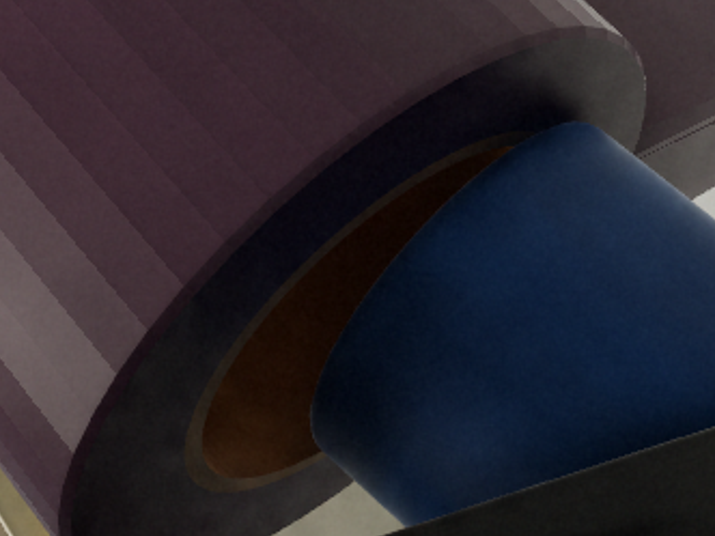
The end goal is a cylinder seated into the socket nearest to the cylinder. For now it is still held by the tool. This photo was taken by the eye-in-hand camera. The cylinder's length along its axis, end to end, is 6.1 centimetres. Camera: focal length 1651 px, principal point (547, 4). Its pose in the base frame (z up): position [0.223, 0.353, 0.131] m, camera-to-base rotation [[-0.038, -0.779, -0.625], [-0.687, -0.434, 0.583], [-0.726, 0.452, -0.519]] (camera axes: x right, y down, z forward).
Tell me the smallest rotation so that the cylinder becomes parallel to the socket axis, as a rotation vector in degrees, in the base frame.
[-5, 1, 0]
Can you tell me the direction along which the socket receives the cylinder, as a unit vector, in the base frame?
[0.26, 0.97, 0.00]
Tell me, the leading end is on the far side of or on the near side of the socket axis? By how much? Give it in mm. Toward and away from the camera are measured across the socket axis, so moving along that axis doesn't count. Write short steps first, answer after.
Leading end at (457, 280), socket at (387, 318)
Gap along the axis ≈ 1.1 mm
Pushed straight in, it lands at (447, 270)
Its miss has a component of 6.6 px to the far side
Scale that way ≈ 4.88 px/mm
Offset = 6.6 / 4.88 = 1.4 mm
Final answer: far side, 1.4 mm
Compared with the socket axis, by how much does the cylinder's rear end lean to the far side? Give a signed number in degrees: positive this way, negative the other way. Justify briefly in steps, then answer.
If it were straight, the cylinder would be seen about 71° from end-on
It's seen about 73° from end-on
Its rear end leans 73 - 71 = 2° to the far side, so its leading end points to the near side
Final answer: 2
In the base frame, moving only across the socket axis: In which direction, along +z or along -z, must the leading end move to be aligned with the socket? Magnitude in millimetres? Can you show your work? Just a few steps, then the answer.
Move right ≈ -5.3 mm, along [0.39, -0.10, -0.92]
Move to the far side ≈ -1.4 mm, along [-0.89, 0.23, -0.40]
z: -5.3 × -0.92 + -1.4 × -0.4 = 5.4 mm
Final answer: +z, 5.4 mm
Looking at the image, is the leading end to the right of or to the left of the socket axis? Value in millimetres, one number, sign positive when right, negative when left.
5.3
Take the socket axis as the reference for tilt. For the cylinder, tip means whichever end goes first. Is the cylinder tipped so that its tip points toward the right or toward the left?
Its tip points toward the left.
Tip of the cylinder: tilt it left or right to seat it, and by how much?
Right by 5°
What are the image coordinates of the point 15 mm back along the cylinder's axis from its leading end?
(617, 421)
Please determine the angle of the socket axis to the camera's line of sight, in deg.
70°
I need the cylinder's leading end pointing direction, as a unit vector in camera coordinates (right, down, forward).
[-0.74, -0.58, 0.35]
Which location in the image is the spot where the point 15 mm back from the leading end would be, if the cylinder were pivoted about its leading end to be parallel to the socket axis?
(603, 434)
